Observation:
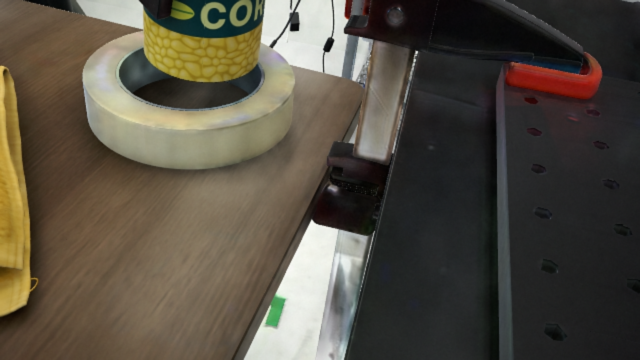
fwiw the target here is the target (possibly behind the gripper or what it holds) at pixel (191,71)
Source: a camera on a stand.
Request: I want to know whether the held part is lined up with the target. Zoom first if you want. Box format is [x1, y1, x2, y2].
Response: [50, 0, 370, 320]
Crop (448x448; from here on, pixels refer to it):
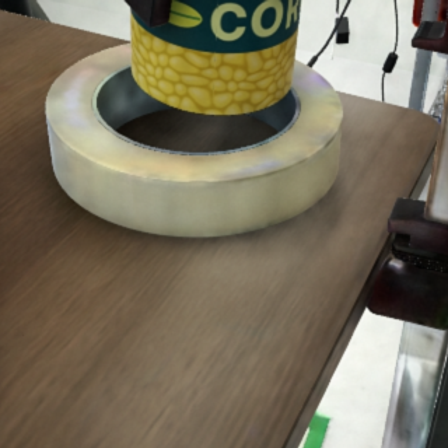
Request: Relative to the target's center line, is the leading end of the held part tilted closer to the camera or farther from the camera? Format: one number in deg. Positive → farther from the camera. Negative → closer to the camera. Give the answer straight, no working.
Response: +4
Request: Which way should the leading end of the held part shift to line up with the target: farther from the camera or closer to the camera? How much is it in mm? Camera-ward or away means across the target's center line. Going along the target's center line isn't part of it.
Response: Closer, 15 mm
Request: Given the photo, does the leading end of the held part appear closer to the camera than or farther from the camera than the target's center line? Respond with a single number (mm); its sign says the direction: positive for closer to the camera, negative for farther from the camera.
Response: -15
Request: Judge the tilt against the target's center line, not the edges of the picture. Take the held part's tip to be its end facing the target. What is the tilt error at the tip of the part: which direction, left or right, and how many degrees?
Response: Left, 2°
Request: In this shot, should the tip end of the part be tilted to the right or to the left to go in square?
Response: It should be tilted to the right.
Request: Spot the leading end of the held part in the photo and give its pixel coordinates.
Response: (213, 71)
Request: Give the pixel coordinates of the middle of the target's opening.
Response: (198, 100)
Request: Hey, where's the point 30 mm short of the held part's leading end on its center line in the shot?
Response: (216, 3)
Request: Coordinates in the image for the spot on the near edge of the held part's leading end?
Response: (213, 116)
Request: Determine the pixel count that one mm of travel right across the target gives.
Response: 2.6
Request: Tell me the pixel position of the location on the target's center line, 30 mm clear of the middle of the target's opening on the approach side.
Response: (197, 28)
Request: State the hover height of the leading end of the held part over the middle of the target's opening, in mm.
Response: 5 mm
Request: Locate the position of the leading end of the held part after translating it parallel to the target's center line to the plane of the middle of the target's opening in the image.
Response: (213, 82)
